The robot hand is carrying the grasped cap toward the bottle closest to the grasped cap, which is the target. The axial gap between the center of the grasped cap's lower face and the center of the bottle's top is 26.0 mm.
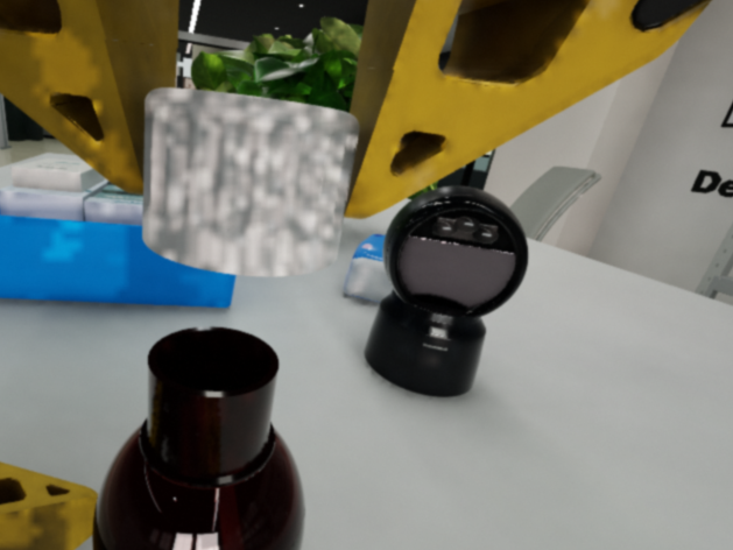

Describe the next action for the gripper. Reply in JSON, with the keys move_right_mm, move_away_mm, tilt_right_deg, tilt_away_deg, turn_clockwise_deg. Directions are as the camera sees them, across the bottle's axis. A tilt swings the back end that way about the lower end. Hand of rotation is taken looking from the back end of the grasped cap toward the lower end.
{"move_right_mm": -3.0, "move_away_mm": 8.0, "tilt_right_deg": 0, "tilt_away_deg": 1, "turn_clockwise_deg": 0}
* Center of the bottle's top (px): [214, 356]
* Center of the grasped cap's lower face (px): [241, 242]
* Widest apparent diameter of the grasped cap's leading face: 195 px
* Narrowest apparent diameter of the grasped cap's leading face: 55 px
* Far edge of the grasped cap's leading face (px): [241, 220]
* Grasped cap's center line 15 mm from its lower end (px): [251, 140]
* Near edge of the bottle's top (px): [210, 397]
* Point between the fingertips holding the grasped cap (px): [249, 198]
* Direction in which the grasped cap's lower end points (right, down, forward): [-0.12, 0.92, 0.38]
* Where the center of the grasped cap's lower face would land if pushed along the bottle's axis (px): [228, 381]
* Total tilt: 1°
